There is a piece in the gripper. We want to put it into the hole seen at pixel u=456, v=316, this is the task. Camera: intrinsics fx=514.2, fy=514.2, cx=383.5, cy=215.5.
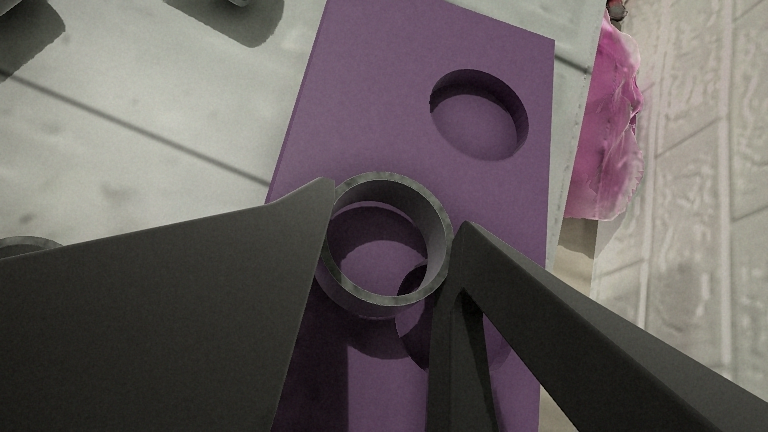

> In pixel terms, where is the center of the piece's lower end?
[374, 252]

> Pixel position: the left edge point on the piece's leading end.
[309, 247]

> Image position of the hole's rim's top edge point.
[453, 254]

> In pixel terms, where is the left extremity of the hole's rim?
[394, 312]

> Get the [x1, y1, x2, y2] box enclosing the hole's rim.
[394, 254, 515, 383]

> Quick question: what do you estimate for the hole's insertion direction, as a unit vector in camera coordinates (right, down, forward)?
[-0.26, 0.37, 0.89]

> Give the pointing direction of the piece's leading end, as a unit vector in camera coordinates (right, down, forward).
[-0.25, 0.37, 0.89]

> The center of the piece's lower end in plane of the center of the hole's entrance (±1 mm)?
No

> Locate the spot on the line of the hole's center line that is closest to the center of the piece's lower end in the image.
[462, 313]

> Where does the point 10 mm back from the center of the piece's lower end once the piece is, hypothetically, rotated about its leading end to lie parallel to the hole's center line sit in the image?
[386, 236]

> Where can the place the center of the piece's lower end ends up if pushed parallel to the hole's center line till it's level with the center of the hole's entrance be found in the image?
[371, 257]

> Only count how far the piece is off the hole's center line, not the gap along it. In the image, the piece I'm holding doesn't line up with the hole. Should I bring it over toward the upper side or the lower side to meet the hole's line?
lower

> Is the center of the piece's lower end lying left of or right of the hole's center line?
Left

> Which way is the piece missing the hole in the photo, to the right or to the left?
It's missing it to the left.
